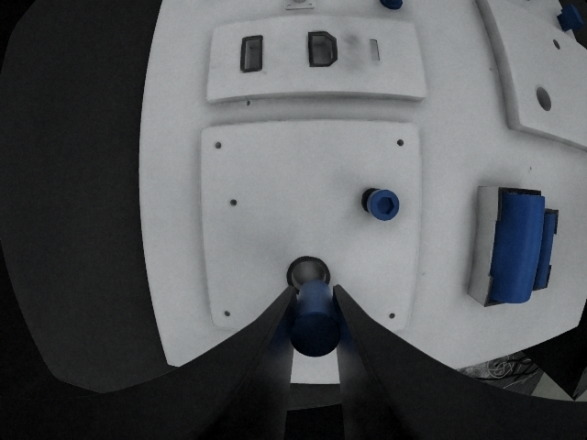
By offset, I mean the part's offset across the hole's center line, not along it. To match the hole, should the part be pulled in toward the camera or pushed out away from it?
Pulled in
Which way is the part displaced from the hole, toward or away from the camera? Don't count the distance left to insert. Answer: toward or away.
away
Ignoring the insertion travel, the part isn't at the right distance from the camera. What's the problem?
It's too far from the camera.
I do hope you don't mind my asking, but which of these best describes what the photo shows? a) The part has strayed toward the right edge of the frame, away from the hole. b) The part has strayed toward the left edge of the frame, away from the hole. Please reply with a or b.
a
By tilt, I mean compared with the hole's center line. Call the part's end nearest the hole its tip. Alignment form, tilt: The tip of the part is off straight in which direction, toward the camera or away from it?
The tip is off straight by 9° away from the camera.
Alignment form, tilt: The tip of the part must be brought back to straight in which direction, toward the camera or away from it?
The tip must be brought back 9° toward the camera.
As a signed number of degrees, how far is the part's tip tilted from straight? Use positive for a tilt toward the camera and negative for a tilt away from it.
-9°
